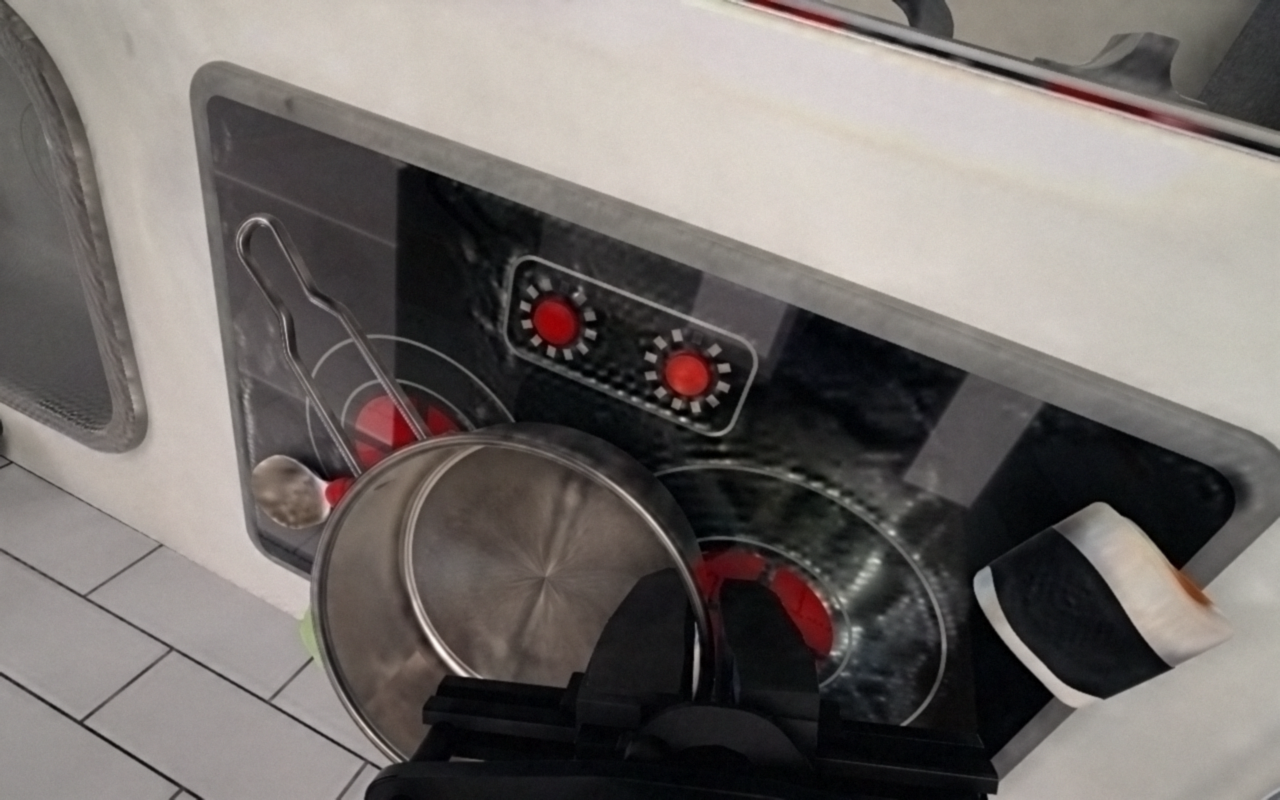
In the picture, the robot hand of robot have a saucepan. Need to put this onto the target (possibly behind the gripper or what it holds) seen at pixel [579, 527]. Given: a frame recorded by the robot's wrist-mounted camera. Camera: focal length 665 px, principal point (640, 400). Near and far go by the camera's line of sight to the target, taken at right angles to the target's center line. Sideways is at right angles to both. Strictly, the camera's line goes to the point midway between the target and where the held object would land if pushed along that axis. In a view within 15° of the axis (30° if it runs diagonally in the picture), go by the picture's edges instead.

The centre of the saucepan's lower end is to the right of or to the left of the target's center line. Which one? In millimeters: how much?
Right, 0.4 mm
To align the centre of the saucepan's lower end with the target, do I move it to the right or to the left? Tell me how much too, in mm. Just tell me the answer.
Left, 0.4 mm
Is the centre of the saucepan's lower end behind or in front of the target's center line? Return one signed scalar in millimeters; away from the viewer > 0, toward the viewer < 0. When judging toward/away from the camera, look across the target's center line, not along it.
-3.4
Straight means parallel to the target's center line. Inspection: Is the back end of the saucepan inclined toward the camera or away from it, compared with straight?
The back end is inclined 18° toward the camera.
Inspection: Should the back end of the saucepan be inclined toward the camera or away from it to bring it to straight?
The back end should be inclined 18° away from the camera.
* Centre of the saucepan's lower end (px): (546, 576)
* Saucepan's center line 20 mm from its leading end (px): (519, 615)
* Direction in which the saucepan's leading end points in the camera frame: [0.19, -0.22, 0.96]
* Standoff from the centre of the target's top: 24.9 mm
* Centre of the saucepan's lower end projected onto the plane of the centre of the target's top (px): (584, 521)
